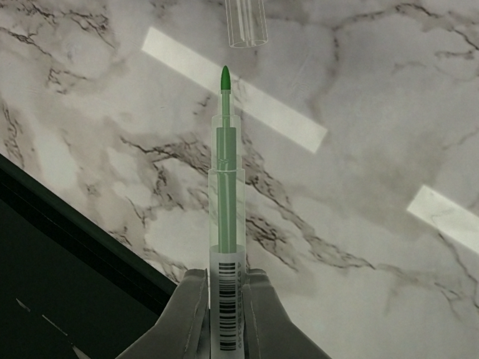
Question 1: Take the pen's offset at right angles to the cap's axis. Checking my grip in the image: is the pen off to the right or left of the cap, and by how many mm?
Left, 6.8 mm

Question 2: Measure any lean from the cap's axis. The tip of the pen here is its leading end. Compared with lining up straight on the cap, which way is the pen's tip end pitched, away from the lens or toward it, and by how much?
Toward the lens, 4°

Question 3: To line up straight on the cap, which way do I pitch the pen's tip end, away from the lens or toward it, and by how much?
Away from the lens, 4°

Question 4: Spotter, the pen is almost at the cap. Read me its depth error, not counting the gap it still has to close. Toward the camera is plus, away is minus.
+9.1 mm

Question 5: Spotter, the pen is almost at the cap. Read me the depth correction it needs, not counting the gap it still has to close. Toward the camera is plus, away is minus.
-9.1 mm

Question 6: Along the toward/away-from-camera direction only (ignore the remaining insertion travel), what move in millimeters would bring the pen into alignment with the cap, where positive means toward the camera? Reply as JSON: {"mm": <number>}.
{"mm": -9.1}

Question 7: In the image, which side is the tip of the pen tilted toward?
Right

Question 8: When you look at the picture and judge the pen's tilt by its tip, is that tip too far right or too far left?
The tip is too far right.
